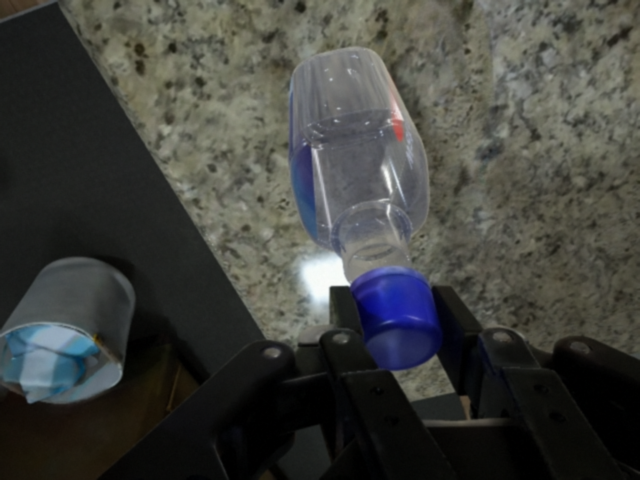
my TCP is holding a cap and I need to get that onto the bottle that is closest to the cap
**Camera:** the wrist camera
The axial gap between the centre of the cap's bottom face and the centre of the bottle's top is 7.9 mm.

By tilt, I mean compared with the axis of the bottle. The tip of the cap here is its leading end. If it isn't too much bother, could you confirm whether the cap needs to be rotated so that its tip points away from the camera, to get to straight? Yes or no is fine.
Yes
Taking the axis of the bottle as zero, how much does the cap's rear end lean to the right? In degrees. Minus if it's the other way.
-1
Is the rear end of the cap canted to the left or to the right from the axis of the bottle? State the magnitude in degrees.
Left, 1 degree
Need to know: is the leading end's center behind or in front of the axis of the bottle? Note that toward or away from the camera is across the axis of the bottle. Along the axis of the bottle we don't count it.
Behind
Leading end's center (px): (387, 294)
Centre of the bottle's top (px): (377, 267)
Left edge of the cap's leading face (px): (346, 302)
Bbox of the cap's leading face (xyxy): [345, 265, 430, 321]
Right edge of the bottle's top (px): (411, 260)
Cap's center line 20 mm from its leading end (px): (396, 340)
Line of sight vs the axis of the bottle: 43 degrees
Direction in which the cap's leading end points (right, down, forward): [-0.04, -0.67, 0.74]
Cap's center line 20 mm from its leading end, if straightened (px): (397, 338)
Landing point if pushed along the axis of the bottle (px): (384, 280)
